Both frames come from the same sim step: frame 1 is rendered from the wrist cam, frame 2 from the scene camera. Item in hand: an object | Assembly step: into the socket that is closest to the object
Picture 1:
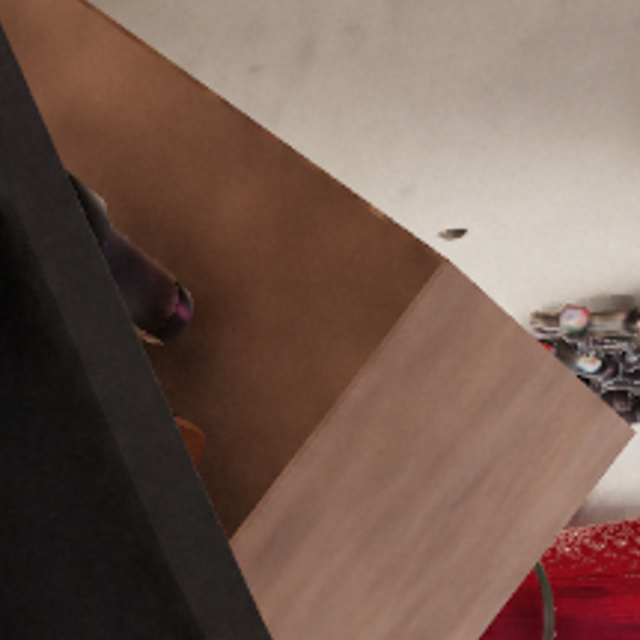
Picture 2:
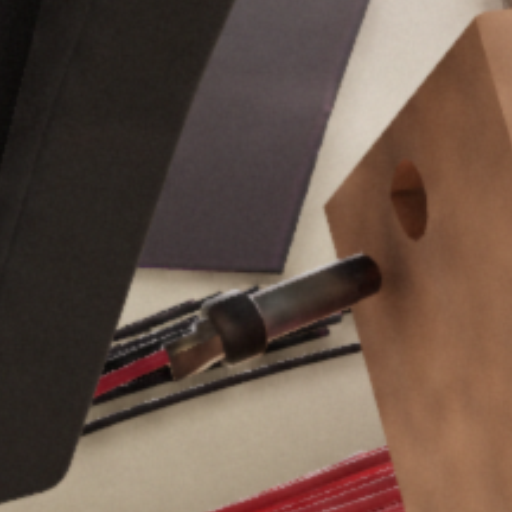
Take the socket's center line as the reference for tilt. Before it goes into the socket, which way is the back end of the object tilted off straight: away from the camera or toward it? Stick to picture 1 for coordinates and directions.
The back end is tilted 10.3° away from the camera.
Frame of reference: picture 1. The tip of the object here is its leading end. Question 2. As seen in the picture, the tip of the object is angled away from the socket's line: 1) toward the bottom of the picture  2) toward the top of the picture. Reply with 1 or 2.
1
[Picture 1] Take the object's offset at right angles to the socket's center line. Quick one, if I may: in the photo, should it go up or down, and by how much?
Down, 8 mm
